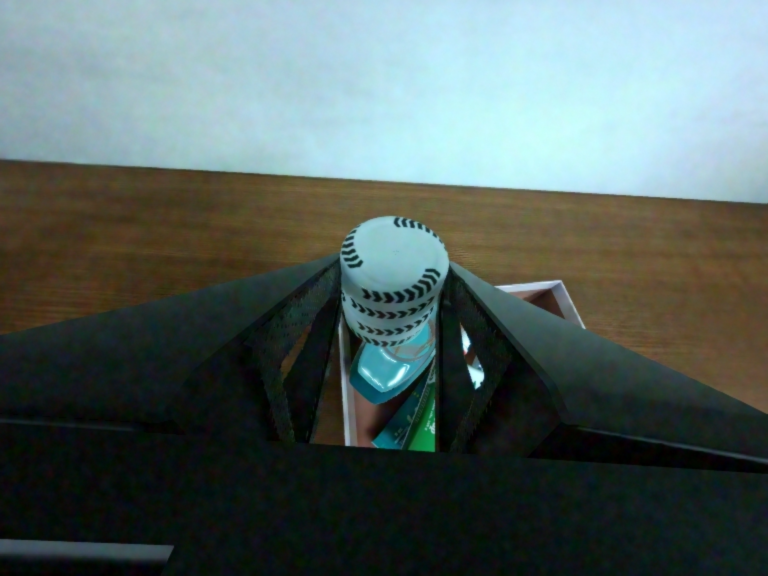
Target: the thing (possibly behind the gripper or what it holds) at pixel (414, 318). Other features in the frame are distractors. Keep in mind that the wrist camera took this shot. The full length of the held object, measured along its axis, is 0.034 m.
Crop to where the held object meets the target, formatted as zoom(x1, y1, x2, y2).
zoom(290, 190, 480, 380)
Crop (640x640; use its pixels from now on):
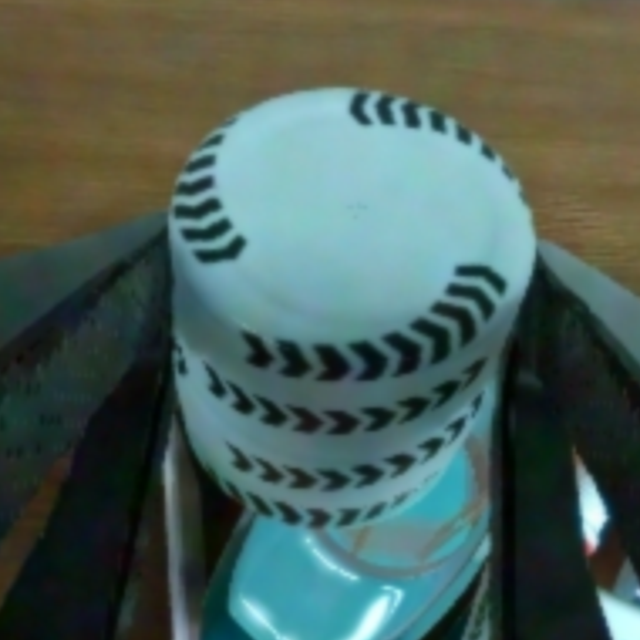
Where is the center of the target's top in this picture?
(418, 431)
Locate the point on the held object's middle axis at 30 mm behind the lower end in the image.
(350, 235)
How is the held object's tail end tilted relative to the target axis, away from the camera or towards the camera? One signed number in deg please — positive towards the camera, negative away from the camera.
-9
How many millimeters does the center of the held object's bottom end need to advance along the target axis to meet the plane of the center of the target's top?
10.6 mm
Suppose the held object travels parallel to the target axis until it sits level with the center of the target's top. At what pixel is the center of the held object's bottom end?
(318, 427)
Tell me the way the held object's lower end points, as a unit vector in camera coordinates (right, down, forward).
[-0.07, 0.54, 0.84]
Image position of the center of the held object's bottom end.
(323, 399)
